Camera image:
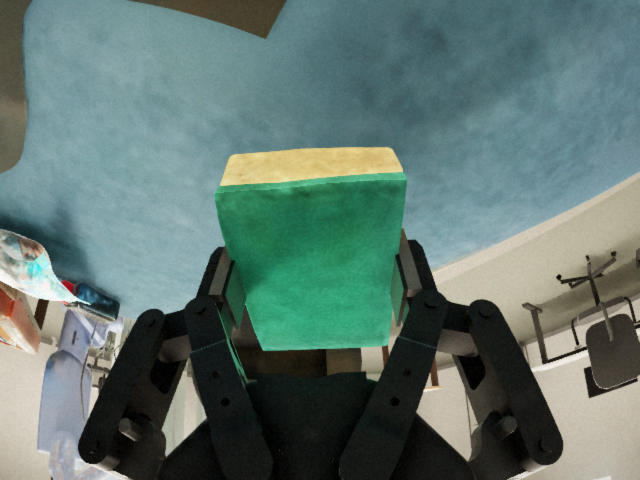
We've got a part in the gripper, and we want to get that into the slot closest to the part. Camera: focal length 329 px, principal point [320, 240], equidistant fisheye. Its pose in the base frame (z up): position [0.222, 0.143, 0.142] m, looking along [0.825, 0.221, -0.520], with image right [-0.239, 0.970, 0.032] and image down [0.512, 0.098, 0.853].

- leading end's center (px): [323, 331]
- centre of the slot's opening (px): [272, 358]
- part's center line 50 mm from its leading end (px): [317, 267]
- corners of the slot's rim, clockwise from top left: [222, 337], [325, 335], [327, 378], [220, 378]
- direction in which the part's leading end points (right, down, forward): [0.07, 0.76, 0.64]
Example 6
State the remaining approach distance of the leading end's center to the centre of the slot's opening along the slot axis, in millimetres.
Can't tell exactly from nearly end-on: about 29 to 52 mm. A side view would settle it.
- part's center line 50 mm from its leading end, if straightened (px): [320, 298]
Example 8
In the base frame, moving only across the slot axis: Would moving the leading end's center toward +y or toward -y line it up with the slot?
-y
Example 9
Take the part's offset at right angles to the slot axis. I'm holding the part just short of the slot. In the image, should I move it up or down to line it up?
down
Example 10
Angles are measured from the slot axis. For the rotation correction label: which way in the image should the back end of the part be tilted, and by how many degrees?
Right, 2°
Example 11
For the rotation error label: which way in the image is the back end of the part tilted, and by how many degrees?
Left, 2°
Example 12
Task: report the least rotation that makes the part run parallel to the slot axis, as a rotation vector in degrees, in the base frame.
[-5, 18, -1]
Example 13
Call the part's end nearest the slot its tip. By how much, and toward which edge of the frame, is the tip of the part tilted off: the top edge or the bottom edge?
19° toward the bottom edge
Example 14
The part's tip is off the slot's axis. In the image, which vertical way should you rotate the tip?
Up
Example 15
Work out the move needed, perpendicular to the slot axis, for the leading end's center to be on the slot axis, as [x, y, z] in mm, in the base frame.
[9.5, -32.9, 8.7]
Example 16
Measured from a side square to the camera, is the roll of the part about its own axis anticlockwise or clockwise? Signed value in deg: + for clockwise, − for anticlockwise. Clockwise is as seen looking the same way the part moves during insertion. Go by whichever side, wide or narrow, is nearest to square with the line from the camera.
4
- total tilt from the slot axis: 19°
